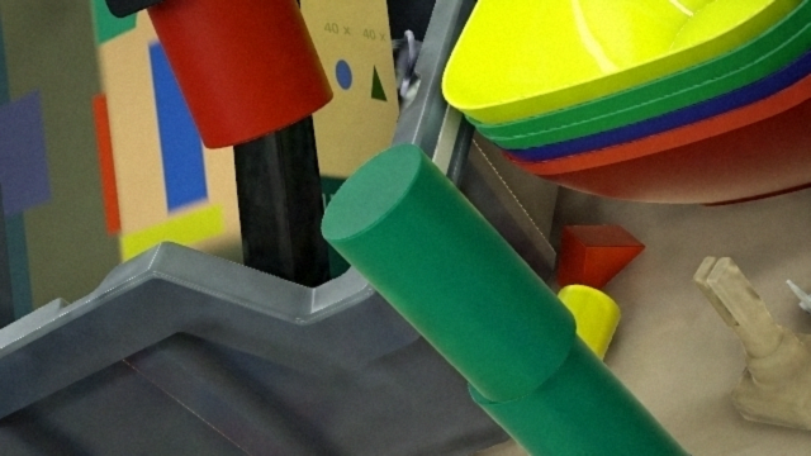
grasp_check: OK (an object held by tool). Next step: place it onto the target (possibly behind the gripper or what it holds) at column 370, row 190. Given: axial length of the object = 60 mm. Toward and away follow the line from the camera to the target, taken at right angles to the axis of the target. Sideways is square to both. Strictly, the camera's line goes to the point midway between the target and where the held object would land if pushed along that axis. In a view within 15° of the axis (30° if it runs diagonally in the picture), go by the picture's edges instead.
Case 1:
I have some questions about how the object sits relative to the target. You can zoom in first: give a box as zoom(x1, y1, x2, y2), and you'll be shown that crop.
zoom(110, 0, 540, 430)
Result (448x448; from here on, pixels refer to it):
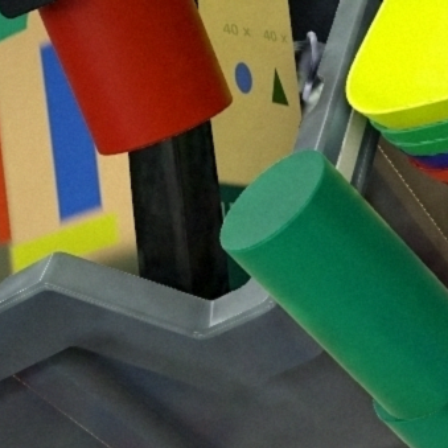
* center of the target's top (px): (270, 199)
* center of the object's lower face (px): (166, 127)
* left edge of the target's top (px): (221, 247)
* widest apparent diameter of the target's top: 136 px
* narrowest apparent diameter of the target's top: 55 px
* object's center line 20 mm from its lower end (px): (128, 34)
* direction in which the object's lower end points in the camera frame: [0.35, 0.90, 0.25]
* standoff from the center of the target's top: 29.5 mm
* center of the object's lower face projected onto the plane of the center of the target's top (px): (259, 221)

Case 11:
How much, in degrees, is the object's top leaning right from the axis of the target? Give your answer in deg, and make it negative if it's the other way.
22.0

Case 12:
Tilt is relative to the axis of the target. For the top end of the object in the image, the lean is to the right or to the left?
right

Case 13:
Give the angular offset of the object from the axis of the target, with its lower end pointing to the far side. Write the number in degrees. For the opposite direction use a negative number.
-9.6

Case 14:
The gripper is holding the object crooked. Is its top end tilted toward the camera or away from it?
away

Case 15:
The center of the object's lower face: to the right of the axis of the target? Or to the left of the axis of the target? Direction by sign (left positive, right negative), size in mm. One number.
5.1

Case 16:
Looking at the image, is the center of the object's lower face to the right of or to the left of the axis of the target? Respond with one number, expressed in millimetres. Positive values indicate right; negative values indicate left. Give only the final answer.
-5.1

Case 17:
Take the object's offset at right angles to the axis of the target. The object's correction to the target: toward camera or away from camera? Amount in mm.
Away from camera, 4.3 mm.

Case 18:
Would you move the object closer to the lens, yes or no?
No
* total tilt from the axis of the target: 23.9 degrees
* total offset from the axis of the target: 6.7 mm
